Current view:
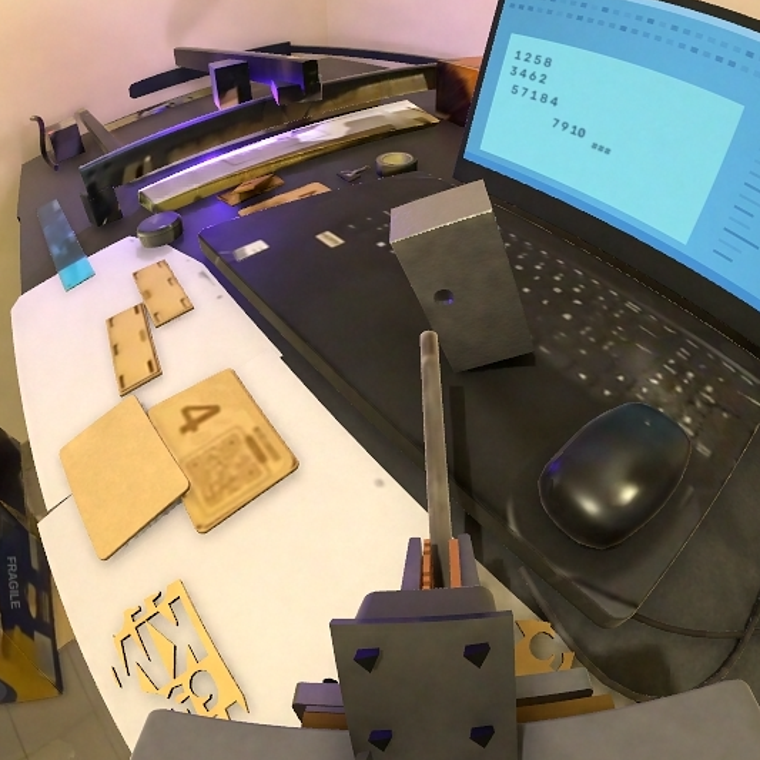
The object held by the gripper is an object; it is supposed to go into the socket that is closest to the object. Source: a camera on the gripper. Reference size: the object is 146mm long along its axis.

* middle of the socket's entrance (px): (443, 297)
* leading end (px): (428, 336)
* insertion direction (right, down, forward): [-0.07, -0.76, 0.64]
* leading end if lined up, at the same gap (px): (448, 338)
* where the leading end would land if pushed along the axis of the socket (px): (426, 294)
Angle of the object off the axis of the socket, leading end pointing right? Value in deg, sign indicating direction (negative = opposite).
1
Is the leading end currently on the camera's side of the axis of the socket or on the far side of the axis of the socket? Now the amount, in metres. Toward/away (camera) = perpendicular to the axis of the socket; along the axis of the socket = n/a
camera's side, 0.003 m
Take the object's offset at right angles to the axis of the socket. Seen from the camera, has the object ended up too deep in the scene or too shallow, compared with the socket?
Too shallow
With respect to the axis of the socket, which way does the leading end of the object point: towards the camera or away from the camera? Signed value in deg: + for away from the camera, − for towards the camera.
-6
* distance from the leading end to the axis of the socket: 0.009 m
